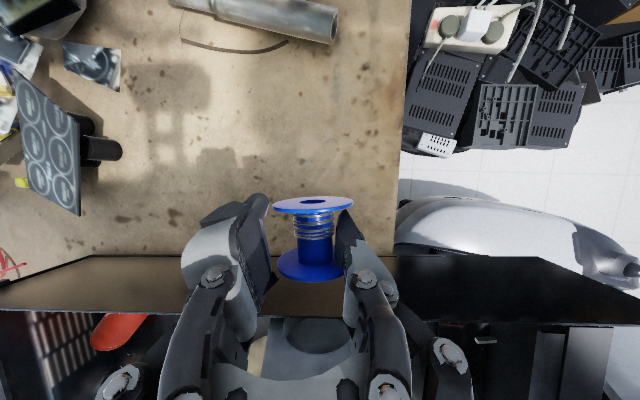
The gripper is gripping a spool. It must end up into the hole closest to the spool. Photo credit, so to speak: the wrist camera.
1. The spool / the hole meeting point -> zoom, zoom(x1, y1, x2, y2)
zoom(140, 90, 450, 400)
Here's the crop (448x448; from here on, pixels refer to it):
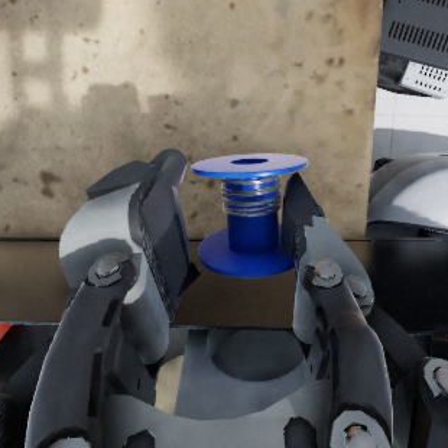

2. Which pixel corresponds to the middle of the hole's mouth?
(258, 333)

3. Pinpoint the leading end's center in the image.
(254, 247)

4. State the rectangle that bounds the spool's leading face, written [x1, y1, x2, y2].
[198, 225, 309, 278]

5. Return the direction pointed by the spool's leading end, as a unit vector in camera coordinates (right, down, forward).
[0.05, 0.99, 0.15]

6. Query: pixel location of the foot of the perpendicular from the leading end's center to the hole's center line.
(253, 238)

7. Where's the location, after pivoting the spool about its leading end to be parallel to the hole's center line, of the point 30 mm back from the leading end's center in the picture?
(250, 179)

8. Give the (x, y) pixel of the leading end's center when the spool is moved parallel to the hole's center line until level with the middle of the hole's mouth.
(259, 348)

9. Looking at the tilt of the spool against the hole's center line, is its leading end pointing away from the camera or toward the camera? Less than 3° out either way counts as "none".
none

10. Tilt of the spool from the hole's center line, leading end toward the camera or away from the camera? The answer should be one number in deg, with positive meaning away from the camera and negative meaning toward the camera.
1

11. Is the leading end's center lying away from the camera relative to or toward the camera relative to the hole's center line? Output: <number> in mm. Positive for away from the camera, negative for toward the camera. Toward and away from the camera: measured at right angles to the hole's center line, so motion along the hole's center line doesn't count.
-9.1
